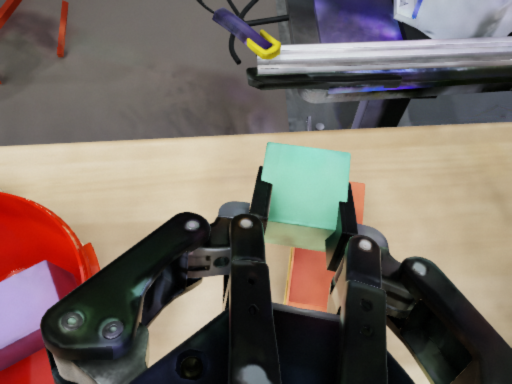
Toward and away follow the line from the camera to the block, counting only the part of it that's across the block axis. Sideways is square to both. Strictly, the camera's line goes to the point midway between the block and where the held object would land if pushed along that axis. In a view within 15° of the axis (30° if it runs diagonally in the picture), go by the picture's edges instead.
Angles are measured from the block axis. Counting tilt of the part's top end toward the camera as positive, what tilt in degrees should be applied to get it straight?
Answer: -3°
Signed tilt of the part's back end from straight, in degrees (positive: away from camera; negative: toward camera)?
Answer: -3°
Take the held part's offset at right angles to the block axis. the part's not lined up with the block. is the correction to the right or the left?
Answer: to the right
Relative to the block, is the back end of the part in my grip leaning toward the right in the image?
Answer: Yes
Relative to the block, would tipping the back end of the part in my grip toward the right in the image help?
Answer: No
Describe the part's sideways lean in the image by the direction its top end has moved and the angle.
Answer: Right, 3°
